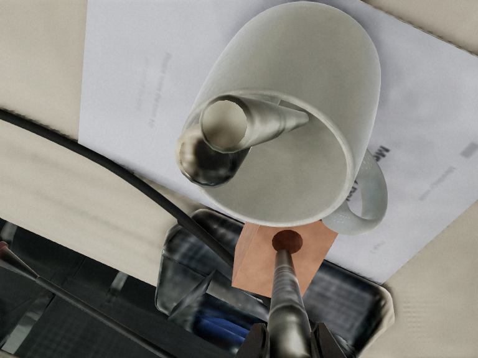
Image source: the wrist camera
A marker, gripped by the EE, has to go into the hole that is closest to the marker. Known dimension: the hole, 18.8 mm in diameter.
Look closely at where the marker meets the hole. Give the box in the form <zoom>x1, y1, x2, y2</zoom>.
<zoom>210, 200, 350, 340</zoom>
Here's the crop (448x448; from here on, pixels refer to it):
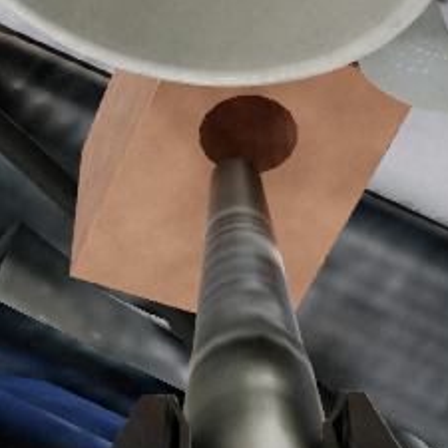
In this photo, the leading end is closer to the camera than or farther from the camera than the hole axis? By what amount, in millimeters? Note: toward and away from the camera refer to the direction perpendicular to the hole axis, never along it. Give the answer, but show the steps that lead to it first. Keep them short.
Leading end at (235, 178), hole at (248, 135)
Gap along the axis ≈ 3.9 mm
Pushed straight in, it lands at (234, 165)
Its miss has a component of 29.7 px farther from the camera
Scale that way ≈ 4.14 px/mm
Offset = 29.7 / 4.14 = 7.2 mm
So: 7.2 mm farther
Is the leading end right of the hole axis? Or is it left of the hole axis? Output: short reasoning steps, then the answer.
Leading end at (235, 178), hole at (248, 135)
Gap along the axis ≈ 3.9 mm
Pushed straight in, it lands at (234, 165)
Its miss has a component of 15.8 px left
Scale that way ≈ 5.19 px/mm
Offset = 15.8 / 5.19 = 3.0 mm
So: left
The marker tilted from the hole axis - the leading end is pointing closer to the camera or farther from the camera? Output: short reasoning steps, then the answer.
Leading end at (235, 178)
50 mm back along its center line: (243, 299)
If it were straight, that would be at (246, 375)
The difference has a component of 66.1 px closer to the camera
At about 4.63 px/mm, that's 66.1 / 4.63 = 14.3 mm
Its tail end leans asin(14.3 / 50) = 17° that way, so its leading end points farther from the camera
So: farther
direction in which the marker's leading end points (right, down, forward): [0.07, -0.21, 0.97]
